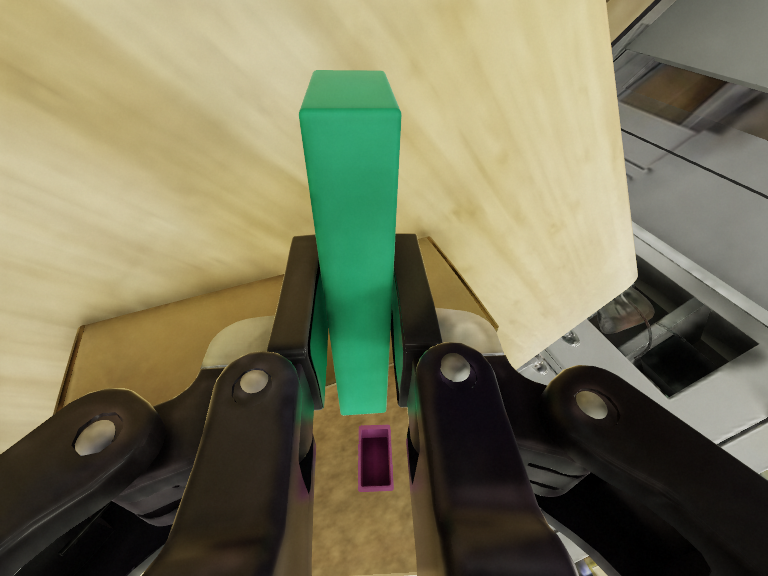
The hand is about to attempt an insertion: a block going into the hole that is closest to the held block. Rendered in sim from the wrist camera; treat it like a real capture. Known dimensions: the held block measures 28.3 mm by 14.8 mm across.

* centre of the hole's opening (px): (375, 456)
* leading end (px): (362, 376)
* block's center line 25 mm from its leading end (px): (360, 331)
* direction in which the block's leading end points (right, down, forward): [-0.02, 0.73, 0.68]
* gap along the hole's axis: 91.3 mm
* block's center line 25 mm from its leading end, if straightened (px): (360, 334)
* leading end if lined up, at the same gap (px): (376, 370)
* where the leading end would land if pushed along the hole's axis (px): (365, 460)
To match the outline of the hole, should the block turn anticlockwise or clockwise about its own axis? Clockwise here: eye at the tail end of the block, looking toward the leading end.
clockwise
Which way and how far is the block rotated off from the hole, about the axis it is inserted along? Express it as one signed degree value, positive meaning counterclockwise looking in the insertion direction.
+2°
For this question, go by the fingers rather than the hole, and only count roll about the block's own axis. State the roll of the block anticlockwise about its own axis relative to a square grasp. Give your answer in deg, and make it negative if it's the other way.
1
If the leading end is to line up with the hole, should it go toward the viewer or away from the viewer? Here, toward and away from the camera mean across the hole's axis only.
away
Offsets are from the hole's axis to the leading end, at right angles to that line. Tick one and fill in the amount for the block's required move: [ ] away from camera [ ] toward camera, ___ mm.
Away from camera, 2.3 mm
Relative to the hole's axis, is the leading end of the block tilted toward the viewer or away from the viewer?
toward
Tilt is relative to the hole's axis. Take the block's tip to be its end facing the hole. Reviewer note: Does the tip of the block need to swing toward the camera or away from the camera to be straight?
The tip needs to swing 3° away from the camera.
